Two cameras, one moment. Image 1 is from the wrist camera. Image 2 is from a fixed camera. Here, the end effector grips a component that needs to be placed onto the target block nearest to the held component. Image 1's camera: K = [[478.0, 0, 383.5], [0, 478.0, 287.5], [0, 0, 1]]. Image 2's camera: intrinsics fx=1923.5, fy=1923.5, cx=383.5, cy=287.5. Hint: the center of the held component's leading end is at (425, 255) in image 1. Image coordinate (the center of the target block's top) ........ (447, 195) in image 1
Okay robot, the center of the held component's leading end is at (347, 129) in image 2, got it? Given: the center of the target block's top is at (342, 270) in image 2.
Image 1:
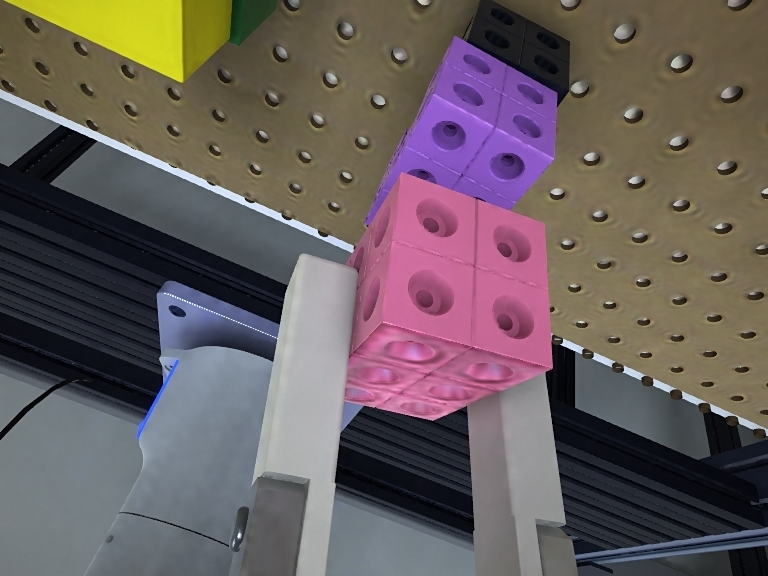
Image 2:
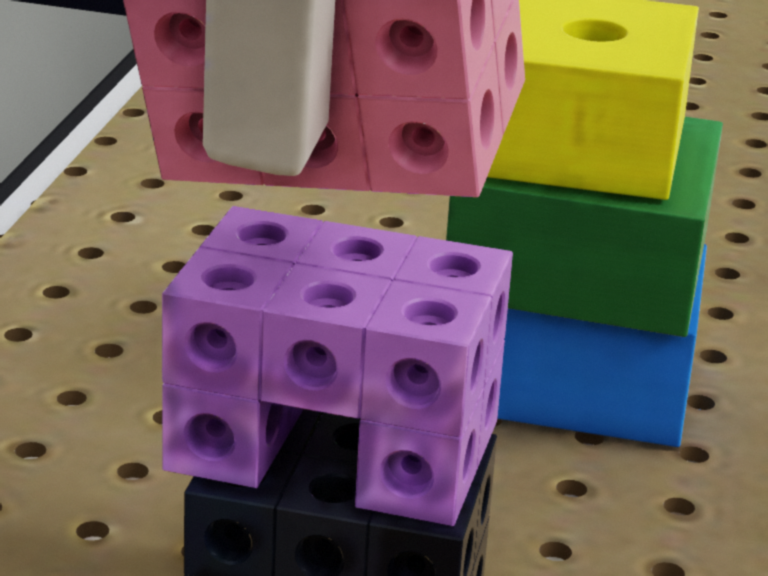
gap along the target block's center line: 28.8 mm
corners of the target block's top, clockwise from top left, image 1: (431, 92), (556, 158), (458, 270), (362, 224)
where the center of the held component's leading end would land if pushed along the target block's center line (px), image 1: (442, 195)

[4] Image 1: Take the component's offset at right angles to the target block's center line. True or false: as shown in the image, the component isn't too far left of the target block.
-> False
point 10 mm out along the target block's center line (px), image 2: (345, 224)

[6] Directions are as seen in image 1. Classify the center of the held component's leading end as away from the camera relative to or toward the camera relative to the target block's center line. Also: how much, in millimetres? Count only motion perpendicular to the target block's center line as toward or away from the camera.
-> away, 0.5 mm

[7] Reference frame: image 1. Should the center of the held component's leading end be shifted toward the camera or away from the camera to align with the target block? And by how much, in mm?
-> toward, 0.5 mm

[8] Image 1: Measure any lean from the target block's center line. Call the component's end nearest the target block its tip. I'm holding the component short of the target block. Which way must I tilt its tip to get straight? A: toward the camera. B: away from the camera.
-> B

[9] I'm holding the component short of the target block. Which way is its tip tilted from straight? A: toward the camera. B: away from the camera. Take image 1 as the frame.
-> A

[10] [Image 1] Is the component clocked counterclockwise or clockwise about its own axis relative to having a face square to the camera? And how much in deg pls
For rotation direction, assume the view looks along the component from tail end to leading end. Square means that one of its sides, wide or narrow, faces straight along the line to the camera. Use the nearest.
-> clockwise, 22°

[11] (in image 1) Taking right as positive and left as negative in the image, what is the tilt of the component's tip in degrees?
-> -8°

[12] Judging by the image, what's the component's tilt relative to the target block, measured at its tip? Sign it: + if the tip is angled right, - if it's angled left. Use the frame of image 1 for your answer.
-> -8°
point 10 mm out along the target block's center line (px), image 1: (442, 215)
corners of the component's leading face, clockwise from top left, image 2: (231, 69), (525, 80), (479, 198), (160, 181)
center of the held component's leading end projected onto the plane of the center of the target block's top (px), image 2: (340, 266)
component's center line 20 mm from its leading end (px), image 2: (333, 35)

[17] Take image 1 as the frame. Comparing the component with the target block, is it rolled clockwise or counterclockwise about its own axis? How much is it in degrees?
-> clockwise, 1°

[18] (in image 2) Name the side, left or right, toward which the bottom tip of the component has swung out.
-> right
